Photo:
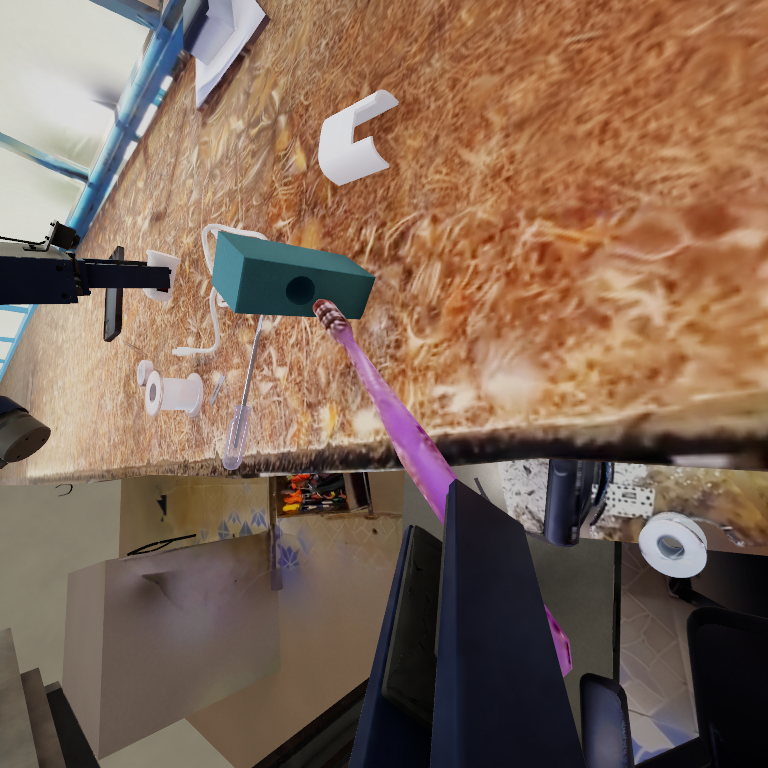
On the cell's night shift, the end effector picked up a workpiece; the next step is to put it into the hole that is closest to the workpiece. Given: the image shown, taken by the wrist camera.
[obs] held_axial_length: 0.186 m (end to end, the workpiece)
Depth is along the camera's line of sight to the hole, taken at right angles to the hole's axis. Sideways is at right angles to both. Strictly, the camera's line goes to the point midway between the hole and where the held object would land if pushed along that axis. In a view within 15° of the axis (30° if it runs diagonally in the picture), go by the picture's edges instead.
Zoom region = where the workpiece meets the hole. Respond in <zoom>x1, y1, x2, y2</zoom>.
<zoom>260, 250, 380, 370</zoom>
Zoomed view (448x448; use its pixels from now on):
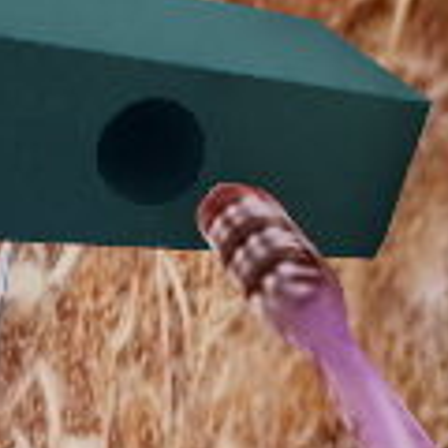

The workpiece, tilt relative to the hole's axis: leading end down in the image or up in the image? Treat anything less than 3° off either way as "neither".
up

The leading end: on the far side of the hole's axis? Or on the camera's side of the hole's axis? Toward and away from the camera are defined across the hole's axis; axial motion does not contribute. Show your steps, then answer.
Leading end at [229, 201], hole at [152, 154]
Gap along the axis ≈ 16.5 mm
Pushed straight in, it lands at [177, 155]
Its miss has a component of 19.3 px away from the camera
Scale that way ≈ 5.31 px/mm
Offset = 19.3 / 5.31 = 3.6 mm
=> far side

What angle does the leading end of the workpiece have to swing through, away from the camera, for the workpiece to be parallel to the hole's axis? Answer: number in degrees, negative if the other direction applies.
-3

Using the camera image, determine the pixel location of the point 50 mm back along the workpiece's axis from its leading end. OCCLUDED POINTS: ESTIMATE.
[364, 405]

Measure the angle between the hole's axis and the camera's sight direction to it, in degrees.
37°

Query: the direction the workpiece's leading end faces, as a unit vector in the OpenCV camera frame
[-0.46, -0.66, 0.60]

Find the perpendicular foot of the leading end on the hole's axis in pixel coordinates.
[203, 201]
